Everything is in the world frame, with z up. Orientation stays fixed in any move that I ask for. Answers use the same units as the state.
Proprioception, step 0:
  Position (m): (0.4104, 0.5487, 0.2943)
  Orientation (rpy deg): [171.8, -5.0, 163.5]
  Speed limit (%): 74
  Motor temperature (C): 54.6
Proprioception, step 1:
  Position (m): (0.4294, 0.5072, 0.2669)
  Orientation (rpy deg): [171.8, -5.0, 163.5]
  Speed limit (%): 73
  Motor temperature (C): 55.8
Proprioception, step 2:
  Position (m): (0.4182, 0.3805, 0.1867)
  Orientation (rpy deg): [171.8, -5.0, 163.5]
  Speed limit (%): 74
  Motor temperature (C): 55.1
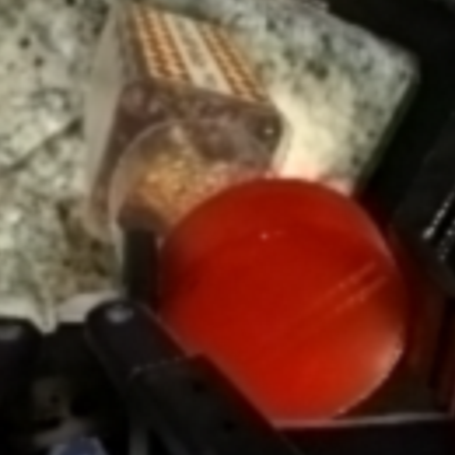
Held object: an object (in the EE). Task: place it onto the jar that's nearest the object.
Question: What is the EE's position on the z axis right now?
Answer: 0.1867

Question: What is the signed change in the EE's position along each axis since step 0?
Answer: (0.0078, -0.1682, -0.1076)
